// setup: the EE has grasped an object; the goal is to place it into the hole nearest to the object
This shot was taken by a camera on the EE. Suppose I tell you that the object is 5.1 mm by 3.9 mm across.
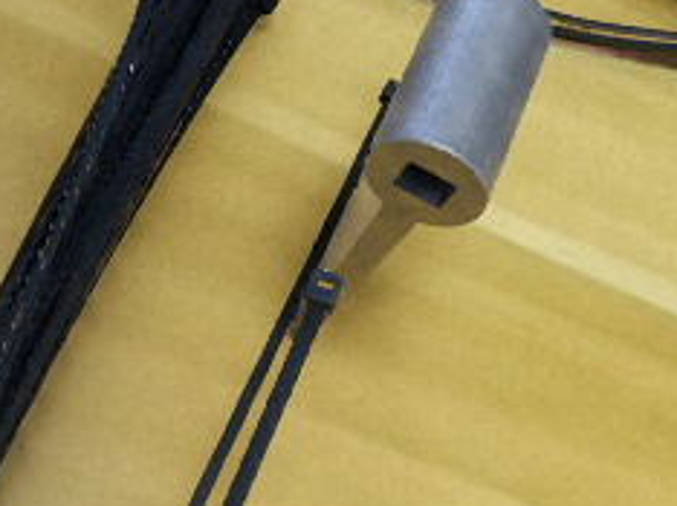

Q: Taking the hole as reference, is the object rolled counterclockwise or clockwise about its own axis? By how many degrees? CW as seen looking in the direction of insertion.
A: Can't tell exactly from this view: probably between 2° counterclockwise and 37° counterclockwise. I'd look again from closer, or from another side.

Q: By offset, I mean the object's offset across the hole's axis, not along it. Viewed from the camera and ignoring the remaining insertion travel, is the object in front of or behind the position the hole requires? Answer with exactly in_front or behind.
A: behind

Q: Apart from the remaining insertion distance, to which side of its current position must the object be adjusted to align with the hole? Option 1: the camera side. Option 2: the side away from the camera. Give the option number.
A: 1

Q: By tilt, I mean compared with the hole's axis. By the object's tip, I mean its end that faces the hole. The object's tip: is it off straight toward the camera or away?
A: Toward, by 8°.

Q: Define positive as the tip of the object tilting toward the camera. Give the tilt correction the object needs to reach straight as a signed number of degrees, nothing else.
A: -8
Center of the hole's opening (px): [424, 185]
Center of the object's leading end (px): [330, 276]
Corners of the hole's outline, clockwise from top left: [409, 160], [458, 187], [438, 209], [391, 183]
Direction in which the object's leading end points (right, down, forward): [0.37, -0.87, 0.32]
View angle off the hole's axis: 54°
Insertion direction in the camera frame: [0.36, -0.82, 0.45]
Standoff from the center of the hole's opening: 21 mm
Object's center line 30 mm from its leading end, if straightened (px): [255, 443]
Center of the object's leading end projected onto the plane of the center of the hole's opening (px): [375, 174]
